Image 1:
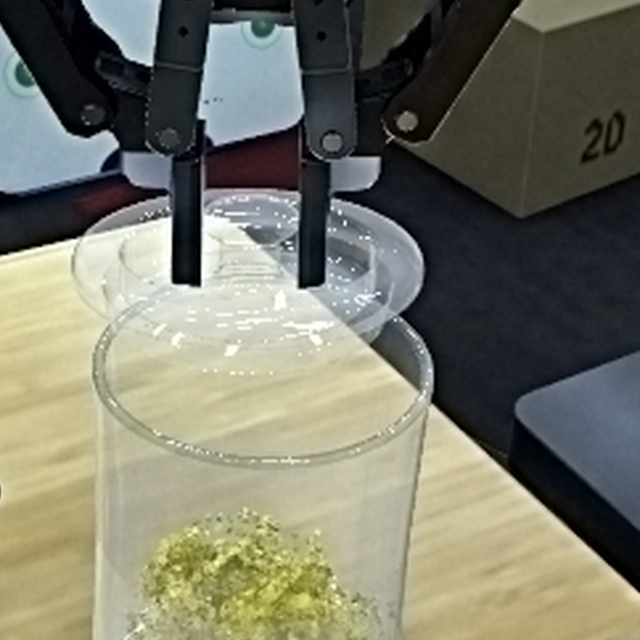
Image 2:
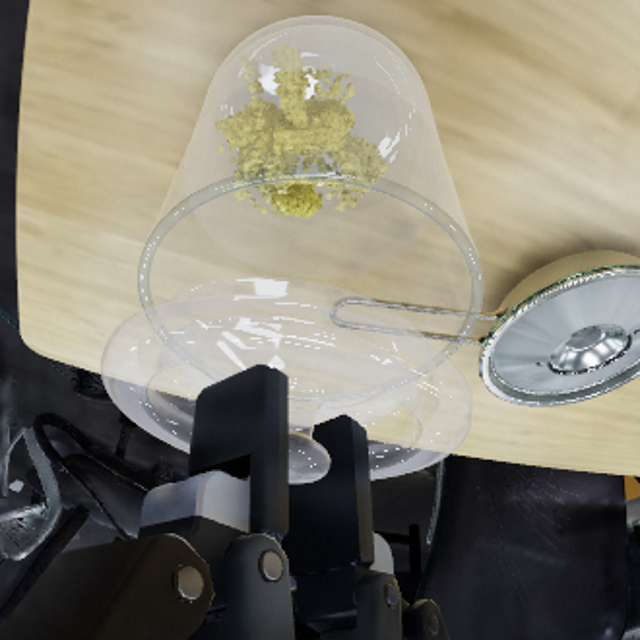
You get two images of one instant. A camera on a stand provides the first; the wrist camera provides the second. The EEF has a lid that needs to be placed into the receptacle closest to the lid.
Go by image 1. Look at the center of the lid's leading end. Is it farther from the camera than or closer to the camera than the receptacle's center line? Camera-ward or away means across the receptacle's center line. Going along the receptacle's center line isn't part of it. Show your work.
Image 1: leading end at (248, 314), receptacle at (265, 360)
Image 2: leading end at (291, 360), receptacle at (309, 314)
Let g be the gap along the axis, d the offset away from image 1's camera, and s the offset to the right in image 1
s ≈ -5.0 mm
In image 1 it looks 11.3 mm out along the axis: 0.84 g + 0.55 d = 11.3
In image 2 it looks -3.8 mm across the axis (right is positive): -0.78 d - 0.62 s = -3.8
Solving: g = 7.7 mm, d = 8.8 mm
Final answer: Farther
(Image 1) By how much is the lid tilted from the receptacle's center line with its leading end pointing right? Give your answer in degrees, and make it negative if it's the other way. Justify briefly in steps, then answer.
Leading end at (248, 314)
20 mm back along its center line: (249, 241)
If it were straight, that would be at (252, 246)
The difference has a component of 2.4 px left
At about 3.98 px/mm, that's 2.4 / 3.98 = 0.6 mm
Its back end leans asin(0.6 / 20) = 2° that way, so its leading end points right
Final answer: +2
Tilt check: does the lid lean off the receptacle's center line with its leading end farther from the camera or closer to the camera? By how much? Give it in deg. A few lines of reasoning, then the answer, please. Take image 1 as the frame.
If it were straight, the lid would be seen about 58° from end-on
It's seen about 66° from end-on
Its back end leans 66 - 58 = 8° farther from the camera, so its leading end points closer to the camera
Final answer: Closer, 8°
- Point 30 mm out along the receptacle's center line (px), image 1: (271, 257)
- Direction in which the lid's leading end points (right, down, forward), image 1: [-0.06, 0.96, 0.28]
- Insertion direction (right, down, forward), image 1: [-0.10, 0.91, 0.41]
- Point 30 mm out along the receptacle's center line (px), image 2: (304, 421)
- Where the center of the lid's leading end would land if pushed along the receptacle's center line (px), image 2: (293, 336)
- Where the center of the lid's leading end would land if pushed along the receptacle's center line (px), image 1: (246, 340)
